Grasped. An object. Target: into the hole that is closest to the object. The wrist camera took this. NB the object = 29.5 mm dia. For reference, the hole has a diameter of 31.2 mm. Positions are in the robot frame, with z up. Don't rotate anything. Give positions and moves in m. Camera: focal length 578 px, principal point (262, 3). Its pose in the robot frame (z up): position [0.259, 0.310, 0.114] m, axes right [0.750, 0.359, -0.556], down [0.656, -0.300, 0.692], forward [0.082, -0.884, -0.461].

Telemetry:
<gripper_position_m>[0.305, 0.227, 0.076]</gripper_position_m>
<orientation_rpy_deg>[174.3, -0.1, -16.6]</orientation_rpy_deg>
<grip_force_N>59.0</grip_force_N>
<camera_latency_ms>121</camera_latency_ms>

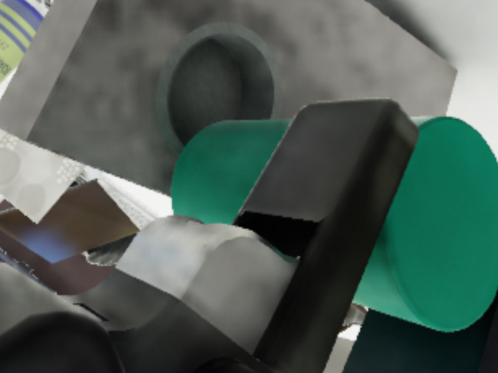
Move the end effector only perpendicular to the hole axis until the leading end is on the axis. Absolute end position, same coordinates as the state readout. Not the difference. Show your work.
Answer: Now at [0.305, 0.227, 0.076]
Move by [-0.009, 0.003, -0.018]
x: 0.305 - 0.009 = 0.296
y: 0.227 + 0.003 = 0.230
z: 0.076 - 0.018 = 0.058
=> [0.296, 0.230, 0.058]
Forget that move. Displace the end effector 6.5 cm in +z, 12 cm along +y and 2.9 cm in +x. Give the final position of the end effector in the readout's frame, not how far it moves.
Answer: [0.334, 0.347, 0.141]
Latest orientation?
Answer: [174.3, -0.1, -16.6]
